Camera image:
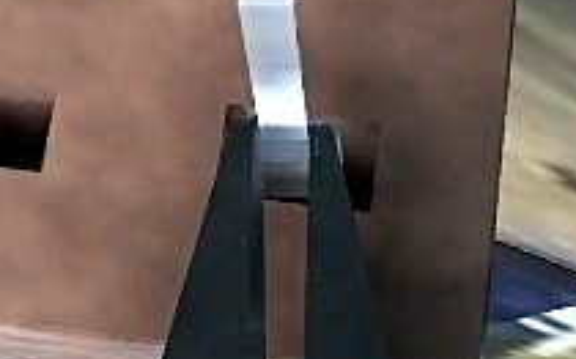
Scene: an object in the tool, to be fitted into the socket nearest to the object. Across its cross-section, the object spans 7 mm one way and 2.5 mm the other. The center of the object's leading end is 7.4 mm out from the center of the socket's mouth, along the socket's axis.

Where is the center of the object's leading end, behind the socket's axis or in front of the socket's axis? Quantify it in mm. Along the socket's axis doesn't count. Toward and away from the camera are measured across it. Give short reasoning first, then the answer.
Leading end at (290, 178), socket at (297, 157)
Gap along the axis ≈ 7.4 mm
Pushed straight in, it lands at (292, 207)
Its miss has a component of 49.5 px toward the viewer
Scale that way ≈ 13.43 px/mm
Offset = 49.5 / 13.43 = 3.7 mm
Answer: in front, 3.7 mm
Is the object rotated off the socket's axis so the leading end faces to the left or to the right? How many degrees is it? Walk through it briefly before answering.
Leading end at (290, 178)
20 mm back along its center line: (273, 66)
If it were straight, that would be at (280, 83)
The difference has a component of 5.9 px to the left
At about 17.17 px/mm, that's 5.9 / 17.17 = 0.3 mm
Its tail end leans asin(0.3 / 20) = 1° that way, so its leading end points to the right
Answer: right, 1 degree
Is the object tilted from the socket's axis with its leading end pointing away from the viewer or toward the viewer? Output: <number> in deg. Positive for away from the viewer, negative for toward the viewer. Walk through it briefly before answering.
If it were straight, the object would be seen about 16° from end-on
It's seen about 19° from end-on
Its tail end leans 19 - 16 = 3° away from the viewer, so its leading end points toward the viewer
Answer: -3
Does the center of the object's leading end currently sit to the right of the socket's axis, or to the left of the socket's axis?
left
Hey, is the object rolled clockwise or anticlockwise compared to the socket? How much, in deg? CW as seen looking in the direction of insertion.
anticlockwise, 7 degrees
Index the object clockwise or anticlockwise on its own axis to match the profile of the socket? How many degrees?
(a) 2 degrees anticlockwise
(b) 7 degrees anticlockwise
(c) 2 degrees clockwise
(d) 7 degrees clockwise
d
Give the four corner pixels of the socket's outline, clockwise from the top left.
(227, 103), (381, 121), (370, 212), (213, 193)
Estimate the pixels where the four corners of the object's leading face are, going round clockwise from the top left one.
(239, 161), (341, 161), (341, 196), (238, 196)
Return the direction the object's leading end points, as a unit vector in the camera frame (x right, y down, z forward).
[0.04, 0.44, 0.89]
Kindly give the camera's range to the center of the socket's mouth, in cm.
13.5 cm
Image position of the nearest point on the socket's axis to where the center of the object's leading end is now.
(295, 126)
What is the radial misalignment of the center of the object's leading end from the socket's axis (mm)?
3.7 mm
